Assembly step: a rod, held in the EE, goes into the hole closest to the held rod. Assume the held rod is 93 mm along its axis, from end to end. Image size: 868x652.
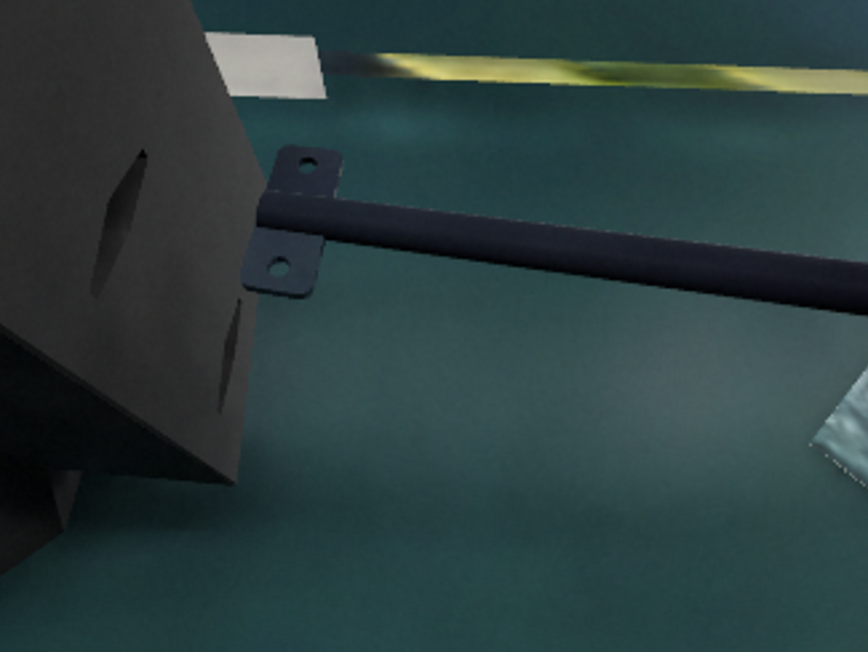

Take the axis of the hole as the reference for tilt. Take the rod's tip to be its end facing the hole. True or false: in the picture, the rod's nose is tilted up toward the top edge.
True

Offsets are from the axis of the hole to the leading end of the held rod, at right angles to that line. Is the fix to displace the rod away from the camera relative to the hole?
Yes

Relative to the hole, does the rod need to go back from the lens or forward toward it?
Back from the lens, 3.9 mm.
